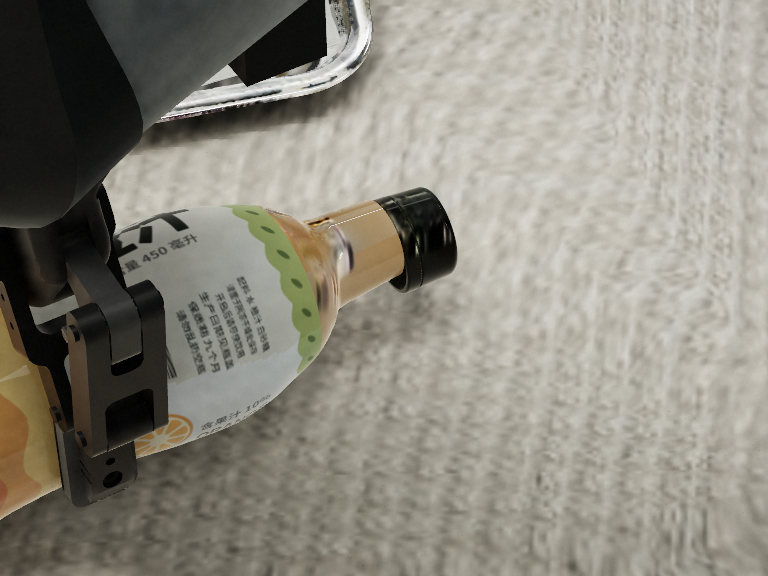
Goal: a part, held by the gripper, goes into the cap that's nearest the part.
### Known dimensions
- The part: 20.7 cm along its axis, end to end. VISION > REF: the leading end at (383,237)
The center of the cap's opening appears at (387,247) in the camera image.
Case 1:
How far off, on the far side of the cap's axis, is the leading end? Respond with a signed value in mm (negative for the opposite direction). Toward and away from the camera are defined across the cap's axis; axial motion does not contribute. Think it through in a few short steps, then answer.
Leading end at (383,237), cap at (387,247)
Gap along the axis ≈ 2.0 mm
Pushed straight in, it lands at (388,235)
Its miss has a component of 5.8 px toward the camera
Scale that way ≈ 0.93 px/mm
Offset = 5.8 / 0.93 = 6.2 mm
=> -6.2
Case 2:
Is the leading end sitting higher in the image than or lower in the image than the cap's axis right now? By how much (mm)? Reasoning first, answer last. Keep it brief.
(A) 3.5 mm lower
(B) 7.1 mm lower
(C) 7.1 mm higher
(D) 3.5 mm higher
Leading end at (383,237), cap at (387,247)
Gap along the axis ≈ 2.0 mm
Pushed straight in, it lands at (388,235)
Its miss has a component of 11.1 px up in the image
Scale that way ≈ 3.13 px/mm
Offset = 11.1 / 3.13 = 3.5 mm
=> D
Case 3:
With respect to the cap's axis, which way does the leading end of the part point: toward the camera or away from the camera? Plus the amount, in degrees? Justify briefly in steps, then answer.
If it were straight, the part would be seen about 73° from end-on
It's seen about 69° from end-on
Its back end leans 73 - 69 = 4° toward the camera, so its leading end points away from the camera
=> 4° away
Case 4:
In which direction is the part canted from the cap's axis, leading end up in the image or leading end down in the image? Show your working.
Leading end at (383,237)
50 mm back along its center line: (246,297)
If it were straight, that would be at (239,288)
The difference has a component of 10.2 px down in the image
At about 3.19 px/mm, that's 10.2 / 3.19 = 3.2 mm
Its back end leans asin(3.2 / 50) = 4° that way, so its leading end points up in the image
=> Up
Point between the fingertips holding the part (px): (50,413)
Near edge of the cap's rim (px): (399,243)
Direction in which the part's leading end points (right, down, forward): [0.85, -0.38, 0.36]
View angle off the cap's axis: 73°
